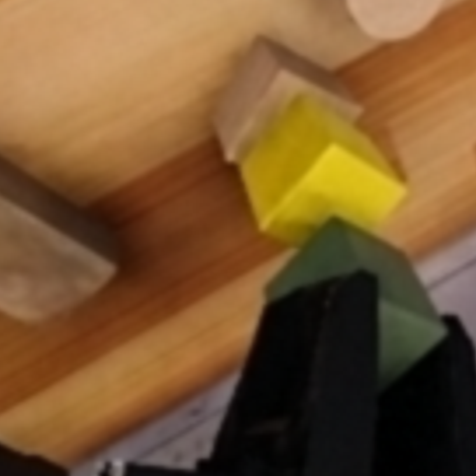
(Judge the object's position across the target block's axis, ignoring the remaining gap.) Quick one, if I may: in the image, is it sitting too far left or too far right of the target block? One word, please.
left
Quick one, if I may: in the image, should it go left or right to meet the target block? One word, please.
right
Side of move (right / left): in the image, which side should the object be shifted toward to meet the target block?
Right
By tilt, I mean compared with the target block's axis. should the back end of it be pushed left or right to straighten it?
right
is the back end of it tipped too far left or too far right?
left
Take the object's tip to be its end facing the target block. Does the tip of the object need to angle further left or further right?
Further left
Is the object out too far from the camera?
Yes
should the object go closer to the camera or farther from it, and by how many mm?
closer to the camera, 14 mm
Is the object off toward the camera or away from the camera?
away from the camera
